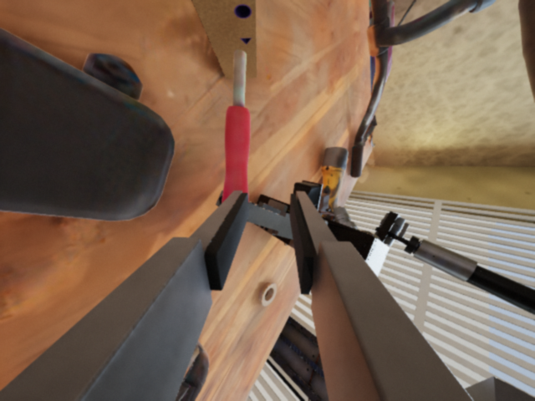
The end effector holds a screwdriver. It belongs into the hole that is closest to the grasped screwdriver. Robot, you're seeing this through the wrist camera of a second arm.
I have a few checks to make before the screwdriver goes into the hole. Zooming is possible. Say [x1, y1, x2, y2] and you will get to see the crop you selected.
[170, 0, 320, 150]
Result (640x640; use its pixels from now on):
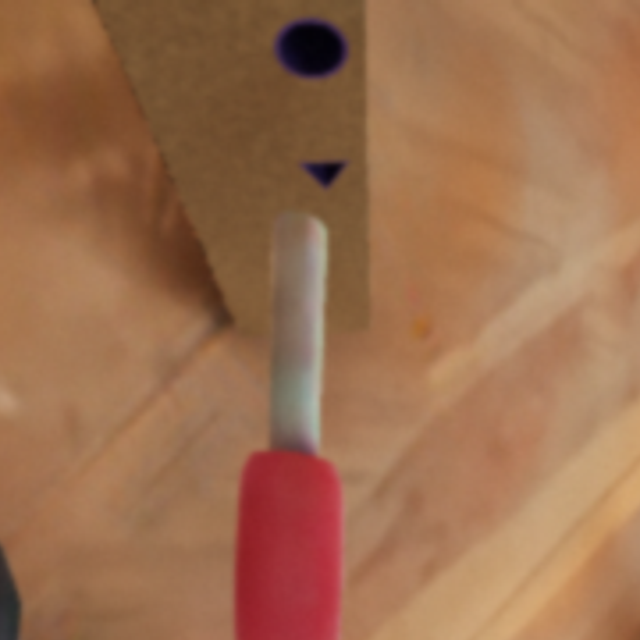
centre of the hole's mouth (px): [311, 50]
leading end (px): [299, 226]
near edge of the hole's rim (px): [310, 22]
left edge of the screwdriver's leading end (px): [272, 222]
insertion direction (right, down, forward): [-0.06, -0.96, -0.29]
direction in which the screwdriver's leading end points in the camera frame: [0.08, -0.96, -0.27]
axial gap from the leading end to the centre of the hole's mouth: 20.4 mm
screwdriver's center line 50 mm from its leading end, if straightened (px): [331, 590]

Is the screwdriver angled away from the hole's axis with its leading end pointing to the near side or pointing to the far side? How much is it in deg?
0 degrees

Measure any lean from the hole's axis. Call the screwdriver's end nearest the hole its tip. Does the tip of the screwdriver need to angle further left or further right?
Further left

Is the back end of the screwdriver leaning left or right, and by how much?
Left, 8°
